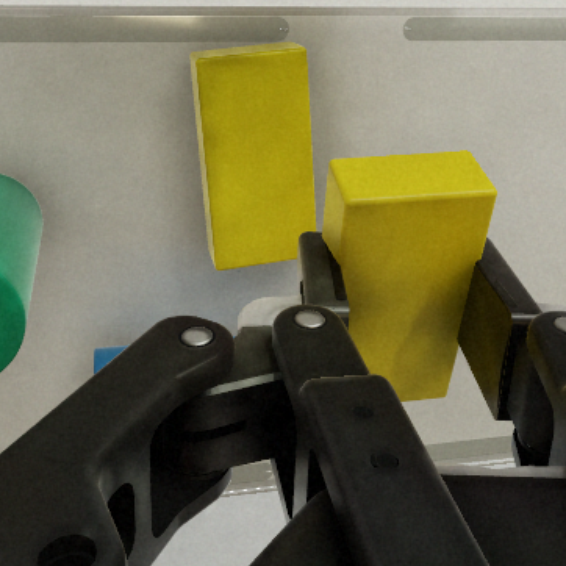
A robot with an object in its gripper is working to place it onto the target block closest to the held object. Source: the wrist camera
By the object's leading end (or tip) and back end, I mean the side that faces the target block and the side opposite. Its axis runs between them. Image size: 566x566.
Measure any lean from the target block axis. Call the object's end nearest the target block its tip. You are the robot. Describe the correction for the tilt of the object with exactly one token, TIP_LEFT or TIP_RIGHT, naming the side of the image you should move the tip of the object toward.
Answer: TIP_LEFT

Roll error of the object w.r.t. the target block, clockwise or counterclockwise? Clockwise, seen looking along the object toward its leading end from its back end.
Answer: clockwise

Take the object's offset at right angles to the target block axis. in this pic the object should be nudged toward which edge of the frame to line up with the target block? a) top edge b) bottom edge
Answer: a

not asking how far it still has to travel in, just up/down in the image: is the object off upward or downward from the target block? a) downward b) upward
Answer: a

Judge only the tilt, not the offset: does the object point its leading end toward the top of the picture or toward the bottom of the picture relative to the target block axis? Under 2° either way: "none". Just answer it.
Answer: up

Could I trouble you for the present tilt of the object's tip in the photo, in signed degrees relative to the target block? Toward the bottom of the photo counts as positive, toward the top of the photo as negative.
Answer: -18.2°
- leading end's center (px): (382, 264)
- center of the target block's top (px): (260, 163)
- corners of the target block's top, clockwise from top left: (194, 58), (308, 46), (319, 257), (215, 273)
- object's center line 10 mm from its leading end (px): (396, 296)
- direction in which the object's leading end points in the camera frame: [-0.13, -0.55, 0.82]
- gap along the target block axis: 44 mm
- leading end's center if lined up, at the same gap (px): (304, 220)
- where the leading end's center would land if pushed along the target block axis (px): (324, 200)
